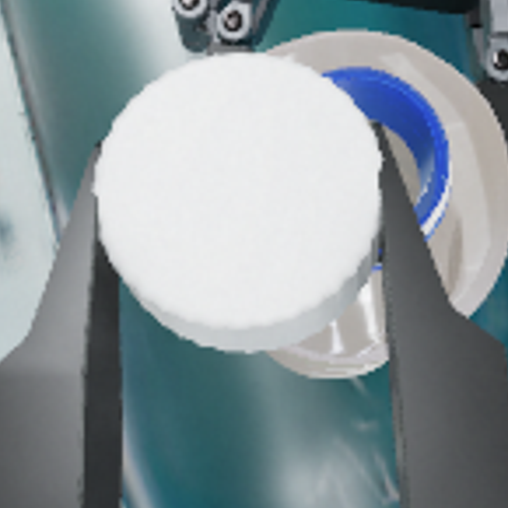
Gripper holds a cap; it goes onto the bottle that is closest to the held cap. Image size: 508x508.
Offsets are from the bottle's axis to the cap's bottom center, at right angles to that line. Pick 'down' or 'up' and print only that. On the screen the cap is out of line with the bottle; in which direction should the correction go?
up
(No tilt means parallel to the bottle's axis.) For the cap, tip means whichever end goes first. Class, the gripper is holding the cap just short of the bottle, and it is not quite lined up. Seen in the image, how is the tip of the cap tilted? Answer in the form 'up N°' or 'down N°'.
down 8°
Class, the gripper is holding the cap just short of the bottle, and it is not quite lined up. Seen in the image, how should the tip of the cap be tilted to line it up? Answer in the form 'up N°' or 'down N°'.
up 8°
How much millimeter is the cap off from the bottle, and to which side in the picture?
15.9 mm to the left
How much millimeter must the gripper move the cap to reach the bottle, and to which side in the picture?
15.9 mm to the right
